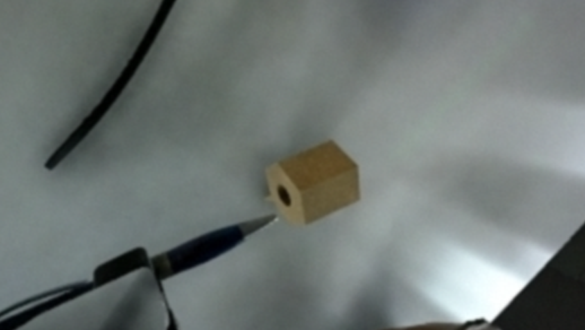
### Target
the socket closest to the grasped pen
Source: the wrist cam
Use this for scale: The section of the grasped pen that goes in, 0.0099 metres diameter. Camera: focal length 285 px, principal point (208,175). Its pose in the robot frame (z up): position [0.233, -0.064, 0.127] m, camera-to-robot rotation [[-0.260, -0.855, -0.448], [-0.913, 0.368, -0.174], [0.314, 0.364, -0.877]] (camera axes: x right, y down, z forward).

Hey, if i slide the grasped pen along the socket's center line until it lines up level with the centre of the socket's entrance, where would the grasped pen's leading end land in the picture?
(289,210)
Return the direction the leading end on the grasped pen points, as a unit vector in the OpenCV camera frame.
[0.92, -0.34, 0.20]
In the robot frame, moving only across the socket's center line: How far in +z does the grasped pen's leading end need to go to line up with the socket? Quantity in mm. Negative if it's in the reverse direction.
-3.1
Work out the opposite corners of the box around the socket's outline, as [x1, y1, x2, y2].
[277, 183, 290, 206]
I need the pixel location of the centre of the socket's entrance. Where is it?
(283,195)
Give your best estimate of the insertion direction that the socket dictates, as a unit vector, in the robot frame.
[0.00, -1.00, 0.00]
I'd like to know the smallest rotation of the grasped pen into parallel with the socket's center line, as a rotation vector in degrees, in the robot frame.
[-1, 0, 2]
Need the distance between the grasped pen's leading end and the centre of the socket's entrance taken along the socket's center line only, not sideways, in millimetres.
7.1
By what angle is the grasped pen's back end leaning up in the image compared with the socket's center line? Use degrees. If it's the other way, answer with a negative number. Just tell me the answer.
1
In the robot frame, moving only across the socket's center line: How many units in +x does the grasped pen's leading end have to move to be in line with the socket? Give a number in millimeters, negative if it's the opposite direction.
7.3
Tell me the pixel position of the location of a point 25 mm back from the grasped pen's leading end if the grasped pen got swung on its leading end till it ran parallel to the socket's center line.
(227,239)
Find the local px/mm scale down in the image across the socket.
2.2
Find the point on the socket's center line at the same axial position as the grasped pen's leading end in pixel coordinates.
(270,201)
